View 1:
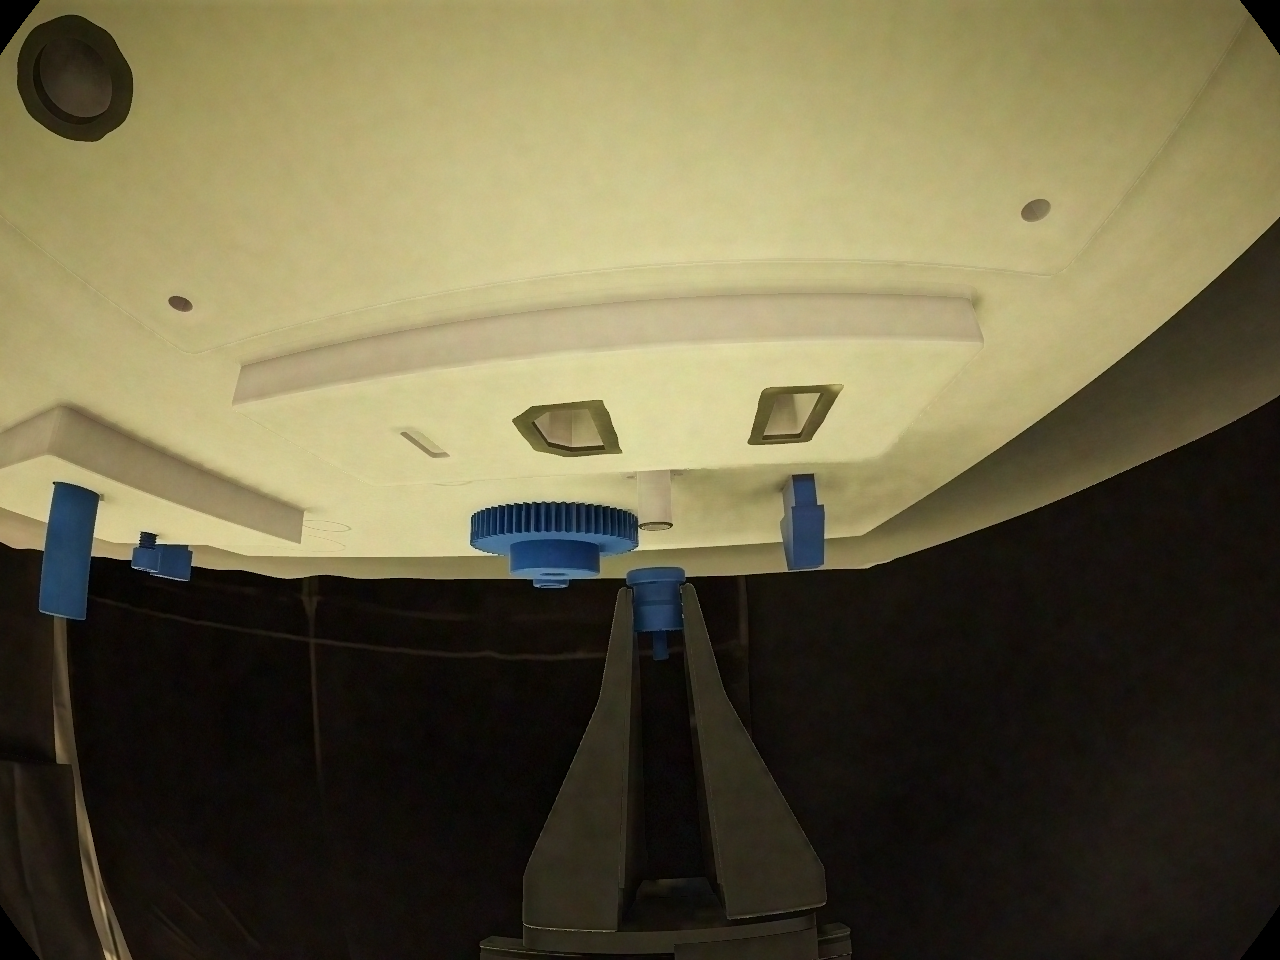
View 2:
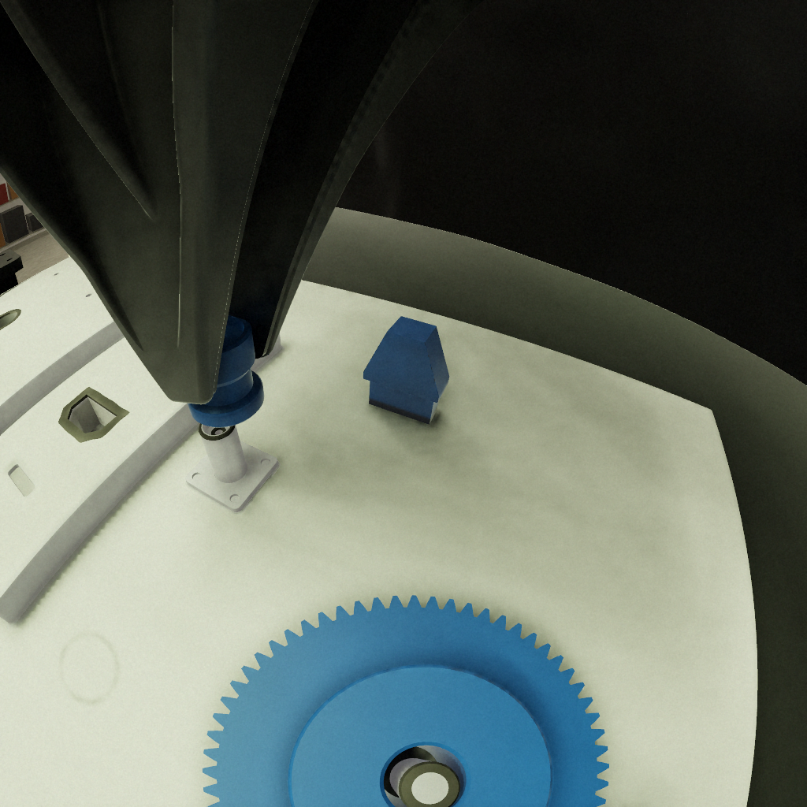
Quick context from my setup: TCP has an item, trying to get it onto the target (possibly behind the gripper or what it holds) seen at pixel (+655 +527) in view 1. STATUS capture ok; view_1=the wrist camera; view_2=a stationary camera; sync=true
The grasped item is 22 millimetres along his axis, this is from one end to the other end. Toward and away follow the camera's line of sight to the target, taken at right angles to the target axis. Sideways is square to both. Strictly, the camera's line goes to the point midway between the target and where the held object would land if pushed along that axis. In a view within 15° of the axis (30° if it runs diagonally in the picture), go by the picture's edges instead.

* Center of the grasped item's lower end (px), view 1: (655, 570)
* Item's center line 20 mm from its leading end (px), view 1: (660, 649)
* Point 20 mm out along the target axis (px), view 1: (659, 610)
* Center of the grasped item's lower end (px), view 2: (227, 402)
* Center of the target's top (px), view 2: (216, 424)
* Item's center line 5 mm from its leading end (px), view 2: (222, 381)
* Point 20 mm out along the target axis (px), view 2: (195, 345)
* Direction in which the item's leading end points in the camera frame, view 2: [-0.09, 0.77, 0.64]
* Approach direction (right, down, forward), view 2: [-0.09, 0.75, 0.65]
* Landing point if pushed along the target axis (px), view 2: (236, 438)
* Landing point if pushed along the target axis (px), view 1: (653, 532)

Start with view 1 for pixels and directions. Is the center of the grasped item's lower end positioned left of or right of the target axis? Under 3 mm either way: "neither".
neither

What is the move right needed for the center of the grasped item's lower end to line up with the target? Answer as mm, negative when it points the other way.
0.5

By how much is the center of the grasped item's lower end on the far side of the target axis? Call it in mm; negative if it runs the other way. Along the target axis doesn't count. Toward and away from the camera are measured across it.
6.7

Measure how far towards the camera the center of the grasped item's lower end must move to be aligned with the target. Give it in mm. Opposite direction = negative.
6.7
